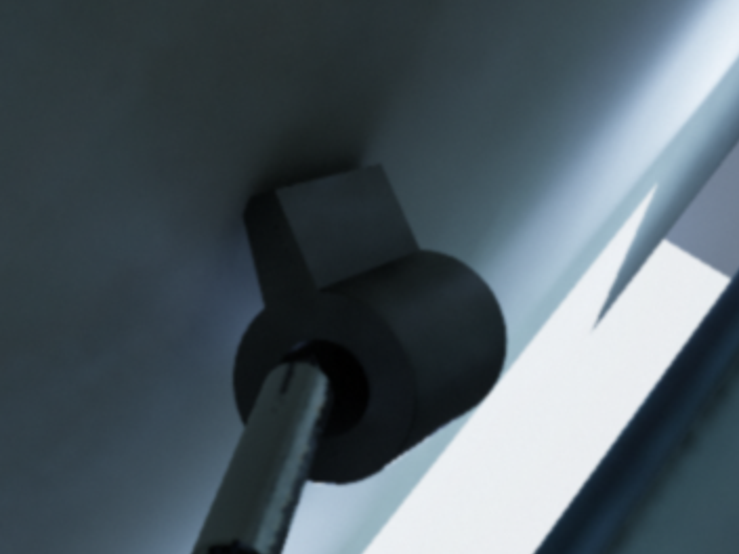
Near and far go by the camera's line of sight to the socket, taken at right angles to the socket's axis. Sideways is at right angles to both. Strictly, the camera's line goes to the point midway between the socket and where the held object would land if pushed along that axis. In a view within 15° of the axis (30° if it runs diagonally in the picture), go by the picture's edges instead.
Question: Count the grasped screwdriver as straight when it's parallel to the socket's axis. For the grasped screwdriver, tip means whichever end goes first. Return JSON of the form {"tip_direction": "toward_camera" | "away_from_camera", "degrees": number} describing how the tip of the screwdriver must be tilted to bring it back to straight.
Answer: {"tip_direction": "toward_camera", "degrees": 7}
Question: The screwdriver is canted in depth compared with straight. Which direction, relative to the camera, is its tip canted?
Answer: Away from the camera
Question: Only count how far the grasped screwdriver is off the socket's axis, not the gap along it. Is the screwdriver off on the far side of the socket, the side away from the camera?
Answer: No
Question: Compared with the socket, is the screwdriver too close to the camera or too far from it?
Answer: Too close
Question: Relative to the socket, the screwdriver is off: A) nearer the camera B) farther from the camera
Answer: A
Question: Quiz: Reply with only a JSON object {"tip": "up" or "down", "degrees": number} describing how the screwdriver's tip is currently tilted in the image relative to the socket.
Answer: {"tip": "up", "degrees": 18}
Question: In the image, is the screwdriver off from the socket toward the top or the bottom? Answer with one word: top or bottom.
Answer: top
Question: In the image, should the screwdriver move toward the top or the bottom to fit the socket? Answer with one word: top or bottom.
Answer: bottom
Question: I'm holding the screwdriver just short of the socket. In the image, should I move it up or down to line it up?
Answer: down
